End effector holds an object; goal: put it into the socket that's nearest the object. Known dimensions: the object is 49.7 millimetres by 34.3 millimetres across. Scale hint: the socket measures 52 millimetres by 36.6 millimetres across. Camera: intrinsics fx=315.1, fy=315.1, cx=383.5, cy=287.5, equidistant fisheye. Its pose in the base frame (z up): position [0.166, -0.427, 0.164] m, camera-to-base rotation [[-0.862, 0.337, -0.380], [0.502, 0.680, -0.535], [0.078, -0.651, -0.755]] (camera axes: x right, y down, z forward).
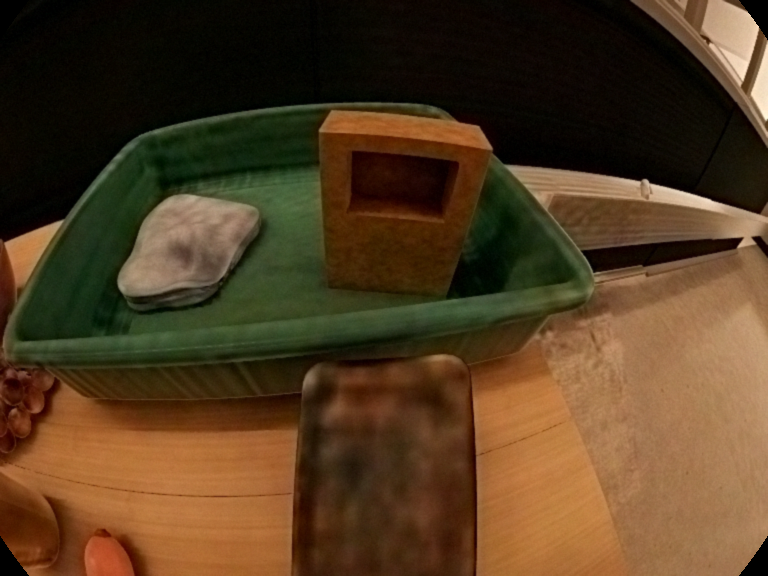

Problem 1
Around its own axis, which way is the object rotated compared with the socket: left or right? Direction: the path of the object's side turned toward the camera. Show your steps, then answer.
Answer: Across its leading end, its midline runs from (331, 375) to (457, 368)
Matched to the socket, that would run from (327, 369) to (455, 374)
So it's rolled about 16° left
Final answer: left
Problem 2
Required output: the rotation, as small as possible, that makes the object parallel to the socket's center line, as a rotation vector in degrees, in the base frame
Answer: [6, -4, -2]
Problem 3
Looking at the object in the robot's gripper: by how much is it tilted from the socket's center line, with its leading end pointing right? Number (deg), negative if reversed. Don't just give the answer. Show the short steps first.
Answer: Leading end at (392, 373)
50 mm back along its center line: (391, 523)
If it were straight, that would be at (387, 525)
The difference has a component of 3.9 px right
At about 3.46 px/mm, that's 3.9 / 3.46 = 1.1 mm
Its rear end leans asin(1.1 / 50) = 1° that way, so its leading end points left
Final answer: -1
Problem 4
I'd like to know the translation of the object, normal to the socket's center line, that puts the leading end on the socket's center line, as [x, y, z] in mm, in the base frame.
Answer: [0.1, -0.1, 17.5]
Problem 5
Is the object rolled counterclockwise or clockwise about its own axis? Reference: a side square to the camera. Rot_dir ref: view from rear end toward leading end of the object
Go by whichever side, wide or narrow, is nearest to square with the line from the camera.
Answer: counterclockwise
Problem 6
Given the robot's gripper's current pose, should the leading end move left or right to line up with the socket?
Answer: right
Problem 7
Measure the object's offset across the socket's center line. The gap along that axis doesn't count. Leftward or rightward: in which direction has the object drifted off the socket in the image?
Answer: Leftward
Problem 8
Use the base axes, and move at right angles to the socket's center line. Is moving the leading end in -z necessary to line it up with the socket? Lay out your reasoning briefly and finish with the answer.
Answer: Move right ≈ 1.6 mm, along [-0.84, 0.54, 0.10]
Move away from the camera ≈ -17.4 mm, along [-0.08, 0.05, -1.00]
z: 1.6 × 0.1 + -17.4 × -1.0 = 17.6 mm
Final answer: no
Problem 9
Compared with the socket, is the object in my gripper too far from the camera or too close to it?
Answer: It's too far from the camera.
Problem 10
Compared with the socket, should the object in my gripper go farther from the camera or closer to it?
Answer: It should go closer to the camera.
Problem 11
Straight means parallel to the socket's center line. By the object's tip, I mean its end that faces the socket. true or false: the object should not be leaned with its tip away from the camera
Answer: false
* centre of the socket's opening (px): (400, 188)
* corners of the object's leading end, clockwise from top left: (312, 358), (458, 349), (457, 382), (346, 388)
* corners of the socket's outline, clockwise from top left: (346, 150), (460, 161), (445, 223), (346, 214)
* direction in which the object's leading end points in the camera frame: [0.02, -0.83, 0.56]
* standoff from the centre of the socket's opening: 86.8 mm
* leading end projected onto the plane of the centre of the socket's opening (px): (396, 217)
